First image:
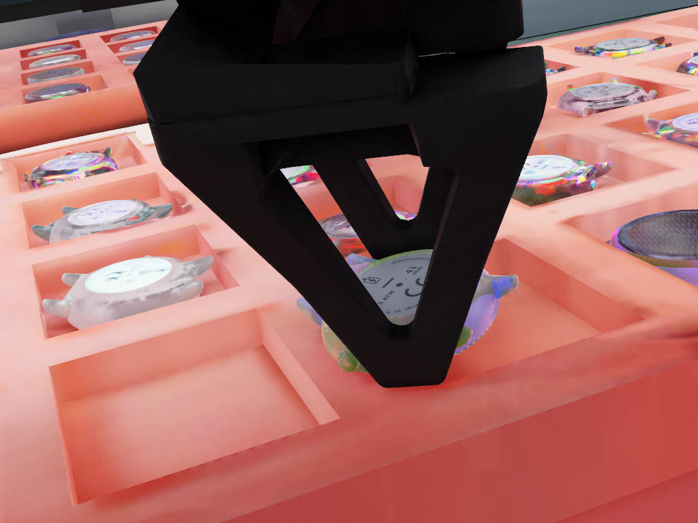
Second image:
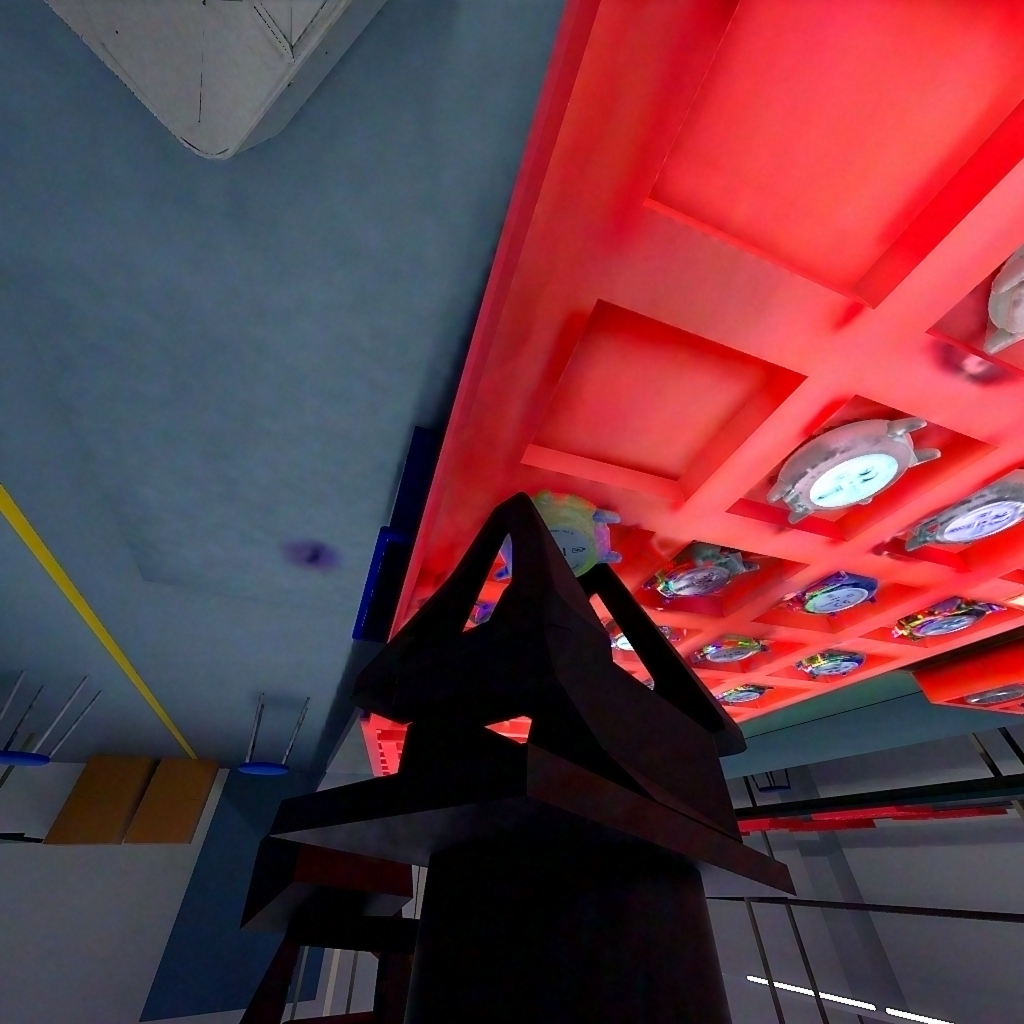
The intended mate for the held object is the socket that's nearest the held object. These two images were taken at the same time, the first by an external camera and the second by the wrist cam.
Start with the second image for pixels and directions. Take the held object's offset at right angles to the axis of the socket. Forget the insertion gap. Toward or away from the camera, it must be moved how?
Away from the camera
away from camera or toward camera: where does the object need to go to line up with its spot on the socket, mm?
away from camera, 23.6 mm
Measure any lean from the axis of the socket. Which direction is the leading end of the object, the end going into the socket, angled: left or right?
left
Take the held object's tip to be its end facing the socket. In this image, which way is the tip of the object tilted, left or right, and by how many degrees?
Left, 1.9 degrees
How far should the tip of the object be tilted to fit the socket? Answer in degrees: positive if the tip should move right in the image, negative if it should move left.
+1.9°
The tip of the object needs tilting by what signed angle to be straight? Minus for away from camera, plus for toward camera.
+10.1°
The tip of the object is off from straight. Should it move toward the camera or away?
toward
